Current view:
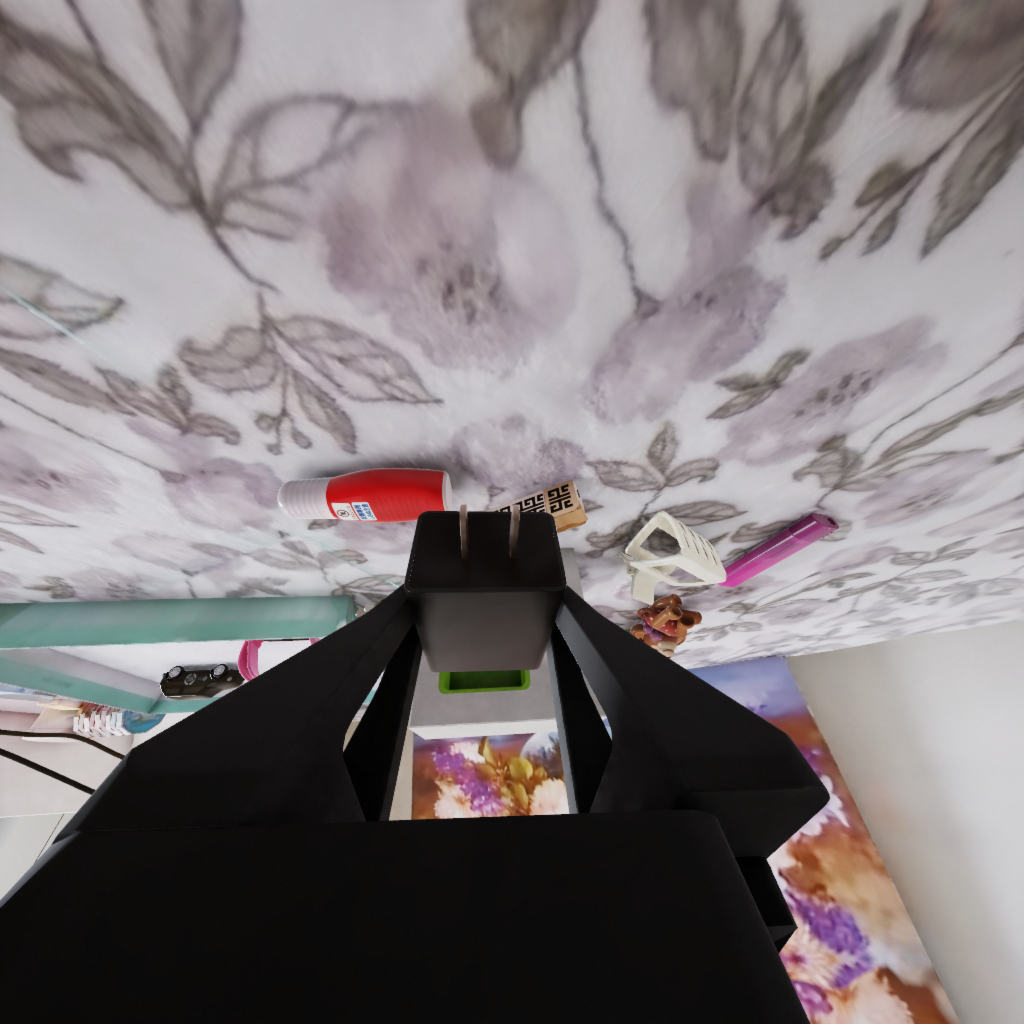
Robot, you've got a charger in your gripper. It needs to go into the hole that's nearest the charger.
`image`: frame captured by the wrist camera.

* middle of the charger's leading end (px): (485, 633)
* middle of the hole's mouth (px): (484, 657)
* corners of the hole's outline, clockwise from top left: (446, 631), (521, 628), (526, 686), (442, 690)
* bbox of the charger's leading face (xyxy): [426, 599, 542, 673]
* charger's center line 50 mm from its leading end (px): (487, 550)
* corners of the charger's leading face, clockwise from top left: (435, 600), (534, 599), (542, 670), (426, 673)
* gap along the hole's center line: 59.2 mm
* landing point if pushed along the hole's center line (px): (487, 673)
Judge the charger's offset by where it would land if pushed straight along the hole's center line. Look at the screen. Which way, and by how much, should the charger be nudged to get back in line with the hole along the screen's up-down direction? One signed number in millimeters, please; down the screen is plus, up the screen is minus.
-7.8 mm
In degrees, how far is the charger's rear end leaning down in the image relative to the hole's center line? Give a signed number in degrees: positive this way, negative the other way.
-6
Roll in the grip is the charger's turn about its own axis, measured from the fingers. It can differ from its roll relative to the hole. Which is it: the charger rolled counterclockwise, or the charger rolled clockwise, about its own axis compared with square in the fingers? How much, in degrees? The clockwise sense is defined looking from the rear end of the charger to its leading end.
counterclockwise, 1 degree
